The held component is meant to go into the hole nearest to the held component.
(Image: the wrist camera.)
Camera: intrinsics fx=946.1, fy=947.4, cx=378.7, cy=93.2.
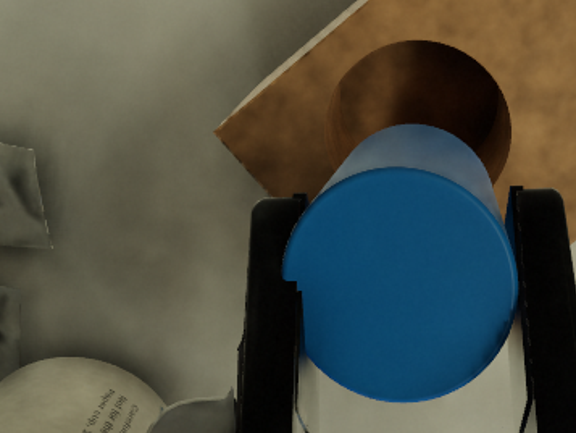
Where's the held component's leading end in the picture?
[413, 203]
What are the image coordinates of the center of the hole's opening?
[417, 132]
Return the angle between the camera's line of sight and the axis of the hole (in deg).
13
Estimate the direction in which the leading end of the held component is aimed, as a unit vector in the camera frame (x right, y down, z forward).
[0.05, -0.05, 1.00]
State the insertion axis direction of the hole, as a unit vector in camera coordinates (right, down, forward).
[0.05, -0.19, 0.98]
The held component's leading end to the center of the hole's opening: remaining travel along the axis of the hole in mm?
Hard to tell when looking along the axis: roughly 0 to 18 mm. A look from the side would settle it.
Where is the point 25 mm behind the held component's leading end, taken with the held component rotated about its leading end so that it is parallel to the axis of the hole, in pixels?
[411, 250]
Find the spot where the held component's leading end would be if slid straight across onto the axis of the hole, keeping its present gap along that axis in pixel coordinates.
[416, 144]
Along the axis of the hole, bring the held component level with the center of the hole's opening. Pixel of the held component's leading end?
[414, 189]
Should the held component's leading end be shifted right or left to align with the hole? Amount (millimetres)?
0.1 mm right
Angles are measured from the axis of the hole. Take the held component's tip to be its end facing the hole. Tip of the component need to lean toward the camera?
Yes
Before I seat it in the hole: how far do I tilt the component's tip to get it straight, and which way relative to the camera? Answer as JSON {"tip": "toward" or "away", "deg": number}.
{"tip": "toward", "deg": 8}
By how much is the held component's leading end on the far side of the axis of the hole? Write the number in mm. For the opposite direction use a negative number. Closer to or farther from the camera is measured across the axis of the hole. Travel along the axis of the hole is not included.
11.6
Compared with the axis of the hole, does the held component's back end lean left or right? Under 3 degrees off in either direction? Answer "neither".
neither
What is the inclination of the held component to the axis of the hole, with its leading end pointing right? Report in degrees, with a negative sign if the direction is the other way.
1
